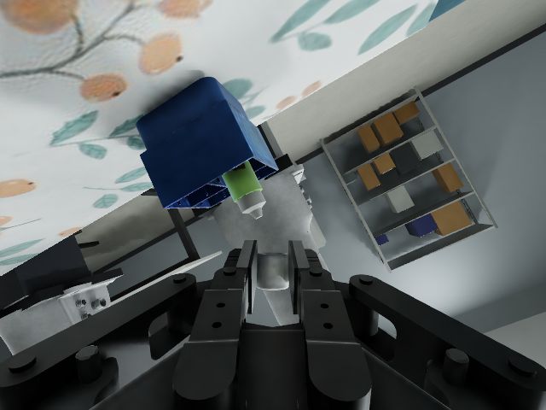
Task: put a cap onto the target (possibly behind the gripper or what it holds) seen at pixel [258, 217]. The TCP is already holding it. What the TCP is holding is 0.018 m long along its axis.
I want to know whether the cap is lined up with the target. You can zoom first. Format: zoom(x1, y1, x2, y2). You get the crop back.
zoom(210, 190, 330, 310)
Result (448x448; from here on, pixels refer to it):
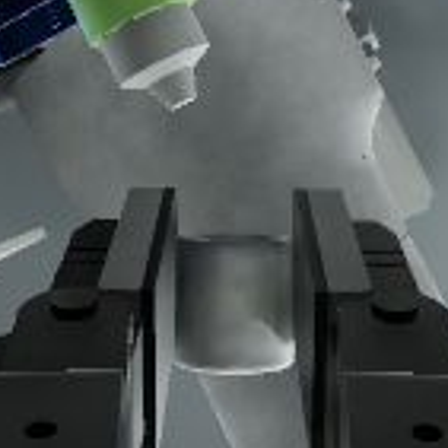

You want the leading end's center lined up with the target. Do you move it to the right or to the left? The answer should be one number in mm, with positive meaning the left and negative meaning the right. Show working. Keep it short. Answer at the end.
Leading end at [234, 237], target at [182, 103]
Gap along the axis ≈ 21.4 mm
Pushed straight on, it lands at [171, 107]
Its miss has a component of 12.2 px to the left
Scale that way ≈ 6.61 px/mm
Offset = 12.2 / 6.61 = 1.8 mm
Final answer: -1.8
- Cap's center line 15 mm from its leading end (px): [232, 340]
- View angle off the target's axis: 85°
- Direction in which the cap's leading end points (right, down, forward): [0.01, -0.99, 0.11]
